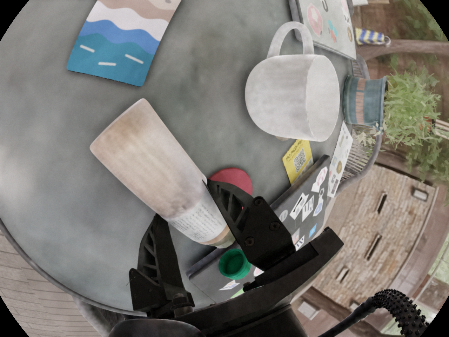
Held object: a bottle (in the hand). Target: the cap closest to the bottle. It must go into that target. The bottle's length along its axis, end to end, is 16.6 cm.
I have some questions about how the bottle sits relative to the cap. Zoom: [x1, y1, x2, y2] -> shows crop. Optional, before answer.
[140, 140, 280, 280]
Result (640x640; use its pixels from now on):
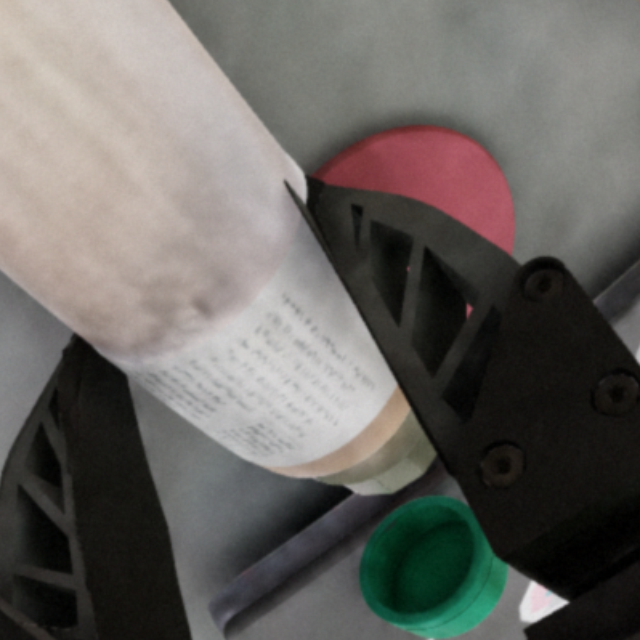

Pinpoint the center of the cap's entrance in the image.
[419, 558]

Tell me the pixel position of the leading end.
[384, 434]

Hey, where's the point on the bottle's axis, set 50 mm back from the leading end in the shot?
[279, 338]

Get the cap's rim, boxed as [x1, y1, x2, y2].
[367, 505, 474, 613]

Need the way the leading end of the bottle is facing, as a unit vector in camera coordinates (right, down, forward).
[0.46, 0.67, 0.58]

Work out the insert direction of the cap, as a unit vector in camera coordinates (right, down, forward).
[0.52, 0.70, 0.48]

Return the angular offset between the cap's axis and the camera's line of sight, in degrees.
38°

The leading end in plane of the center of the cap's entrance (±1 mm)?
no

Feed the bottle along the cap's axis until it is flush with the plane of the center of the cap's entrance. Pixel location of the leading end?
[447, 489]

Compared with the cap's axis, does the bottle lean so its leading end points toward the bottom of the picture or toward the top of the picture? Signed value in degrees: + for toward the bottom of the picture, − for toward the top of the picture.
-1

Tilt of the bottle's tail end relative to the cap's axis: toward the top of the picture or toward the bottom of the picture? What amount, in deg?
down, 1°

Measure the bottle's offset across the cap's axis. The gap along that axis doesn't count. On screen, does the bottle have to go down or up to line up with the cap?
Down

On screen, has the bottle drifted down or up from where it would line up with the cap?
Up

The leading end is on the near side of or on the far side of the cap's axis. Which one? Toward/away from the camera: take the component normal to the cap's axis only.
far side

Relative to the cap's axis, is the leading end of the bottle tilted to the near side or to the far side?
far side

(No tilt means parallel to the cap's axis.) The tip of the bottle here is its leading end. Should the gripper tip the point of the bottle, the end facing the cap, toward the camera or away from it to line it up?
Toward the camera
